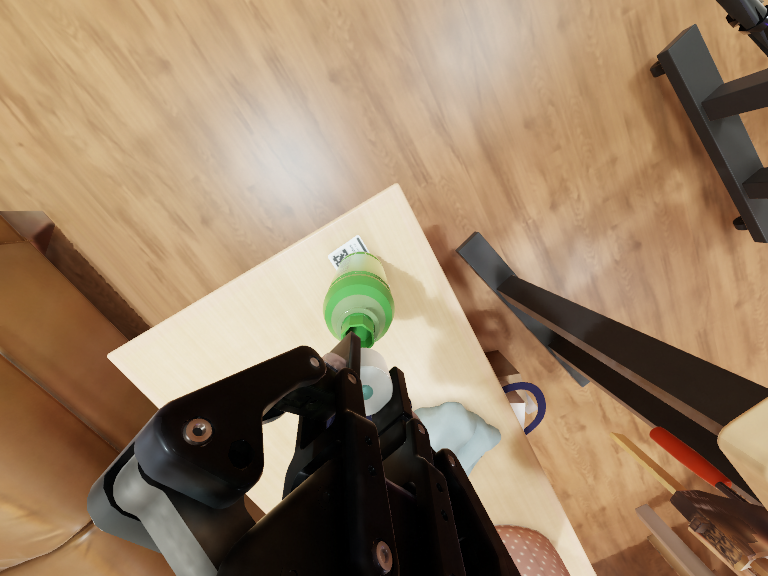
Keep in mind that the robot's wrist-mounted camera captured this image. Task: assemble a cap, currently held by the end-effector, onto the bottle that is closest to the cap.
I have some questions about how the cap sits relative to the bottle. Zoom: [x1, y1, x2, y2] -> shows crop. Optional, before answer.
[300, 280, 420, 400]
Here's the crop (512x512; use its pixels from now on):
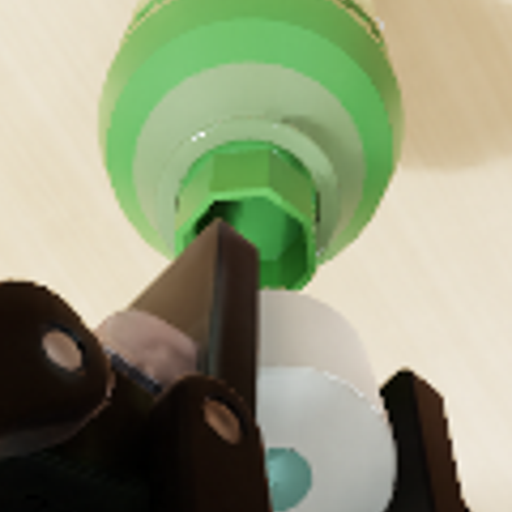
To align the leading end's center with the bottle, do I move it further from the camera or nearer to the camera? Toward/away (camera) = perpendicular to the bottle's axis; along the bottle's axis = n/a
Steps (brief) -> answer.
Leading end at [262, 385], bottle at [246, 253]
Gap along the axis ≈ 35.3 mm
Pushed straight on, it lands at [264, 263]
Its miss has a component of 9.5 px further from the camera
Scale that way ≈ 5.47 px/mm
Offset = 9.5 / 5.47 = 1.7 mm
So: Nearer
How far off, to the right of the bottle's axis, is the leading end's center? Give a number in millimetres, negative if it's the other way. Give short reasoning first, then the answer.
Leading end at [262, 385], bottle at [246, 253]
Gap along the axis ≈ 35.3 mm
Pushed straight on, it lands at [264, 263]
Its miss has a component of 19.0 px to the right
Scale that way ≈ 6.06 px/mm
Offset = 19.0 / 6.06 = 3.1 mm
So: 3.1
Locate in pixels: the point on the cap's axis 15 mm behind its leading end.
[271, 452]
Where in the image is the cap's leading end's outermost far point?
[259, 480]
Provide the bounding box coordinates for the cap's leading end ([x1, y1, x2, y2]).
[152, 286, 370, 479]
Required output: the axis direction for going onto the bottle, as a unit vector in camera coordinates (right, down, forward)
[-0.07, -0.28, 0.96]
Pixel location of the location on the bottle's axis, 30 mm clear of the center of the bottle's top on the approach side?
[241, 352]
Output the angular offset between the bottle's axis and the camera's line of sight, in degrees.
27
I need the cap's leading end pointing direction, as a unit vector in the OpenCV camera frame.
[-0.15, -0.26, 0.95]
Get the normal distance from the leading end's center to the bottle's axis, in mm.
3.6
